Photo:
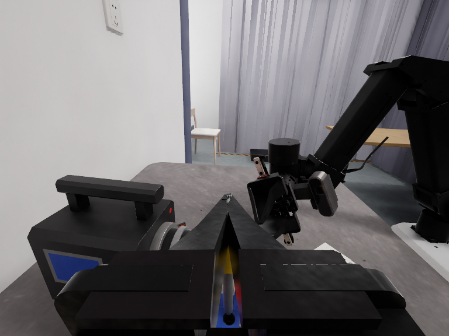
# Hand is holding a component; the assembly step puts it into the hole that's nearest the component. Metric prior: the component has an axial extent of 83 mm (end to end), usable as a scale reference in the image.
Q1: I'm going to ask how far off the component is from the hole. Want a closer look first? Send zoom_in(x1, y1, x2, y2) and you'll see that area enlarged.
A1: zoom_in(170, 236, 270, 336)
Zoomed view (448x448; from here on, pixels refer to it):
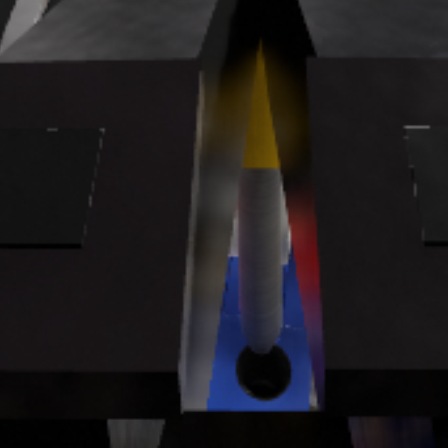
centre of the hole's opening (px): [263, 370]
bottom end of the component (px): [261, 342]
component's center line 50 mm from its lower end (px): [258, 131]
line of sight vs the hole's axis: 31.1°
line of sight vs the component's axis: 30.0°
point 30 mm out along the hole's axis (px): [273, 244]
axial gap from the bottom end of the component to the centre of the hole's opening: 0.001 m
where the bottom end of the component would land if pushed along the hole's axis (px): [260, 346]
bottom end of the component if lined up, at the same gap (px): [264, 365]
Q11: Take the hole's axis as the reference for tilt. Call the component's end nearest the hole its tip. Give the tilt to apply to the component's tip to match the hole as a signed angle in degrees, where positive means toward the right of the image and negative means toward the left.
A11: -3.1°
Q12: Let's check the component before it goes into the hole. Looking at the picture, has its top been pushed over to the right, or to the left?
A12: Left
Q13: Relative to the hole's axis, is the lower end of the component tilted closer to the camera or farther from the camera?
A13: farther
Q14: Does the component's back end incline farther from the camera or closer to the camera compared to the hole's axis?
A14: closer
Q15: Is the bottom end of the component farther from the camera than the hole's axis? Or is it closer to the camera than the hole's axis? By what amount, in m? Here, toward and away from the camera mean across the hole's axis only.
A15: farther, 0.004 m
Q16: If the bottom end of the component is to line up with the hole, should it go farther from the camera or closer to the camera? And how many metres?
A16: closer, 0.004 m
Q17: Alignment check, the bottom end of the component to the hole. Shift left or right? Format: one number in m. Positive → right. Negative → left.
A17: 0.001
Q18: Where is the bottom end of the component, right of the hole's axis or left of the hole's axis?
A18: left
